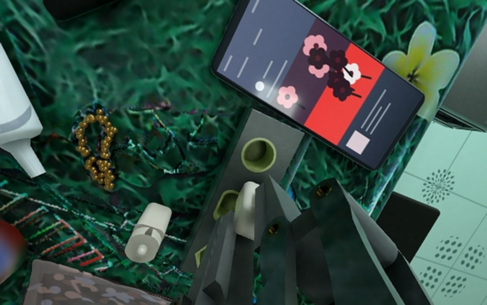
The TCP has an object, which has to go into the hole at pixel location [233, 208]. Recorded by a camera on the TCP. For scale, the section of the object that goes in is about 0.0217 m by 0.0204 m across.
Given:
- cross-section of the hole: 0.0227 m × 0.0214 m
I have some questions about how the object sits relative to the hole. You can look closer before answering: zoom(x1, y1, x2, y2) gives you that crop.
zoom(190, 150, 300, 260)
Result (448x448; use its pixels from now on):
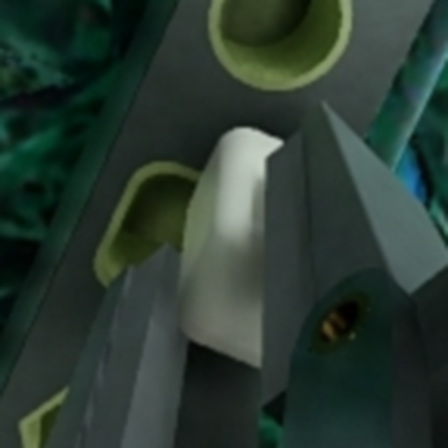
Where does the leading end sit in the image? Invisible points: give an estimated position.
(256, 193)
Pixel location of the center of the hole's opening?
(177, 239)
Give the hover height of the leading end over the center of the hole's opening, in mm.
3.3 mm
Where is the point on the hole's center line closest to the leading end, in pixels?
(179, 248)
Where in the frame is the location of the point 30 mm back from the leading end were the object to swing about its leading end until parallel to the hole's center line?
(294, 284)
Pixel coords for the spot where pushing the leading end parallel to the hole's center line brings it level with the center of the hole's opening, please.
(252, 185)
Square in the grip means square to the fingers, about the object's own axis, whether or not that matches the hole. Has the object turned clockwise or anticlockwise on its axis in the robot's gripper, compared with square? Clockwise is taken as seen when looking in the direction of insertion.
Anticlockwise
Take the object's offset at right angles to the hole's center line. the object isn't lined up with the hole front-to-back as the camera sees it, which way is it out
forward, toward the camera
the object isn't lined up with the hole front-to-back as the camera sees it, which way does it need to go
back, away from the camera
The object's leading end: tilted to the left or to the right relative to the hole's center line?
Right
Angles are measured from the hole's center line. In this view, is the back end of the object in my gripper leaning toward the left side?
Yes
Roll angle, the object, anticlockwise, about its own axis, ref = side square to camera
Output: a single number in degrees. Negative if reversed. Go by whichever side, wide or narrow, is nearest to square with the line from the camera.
-28
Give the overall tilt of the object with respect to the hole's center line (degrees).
9°
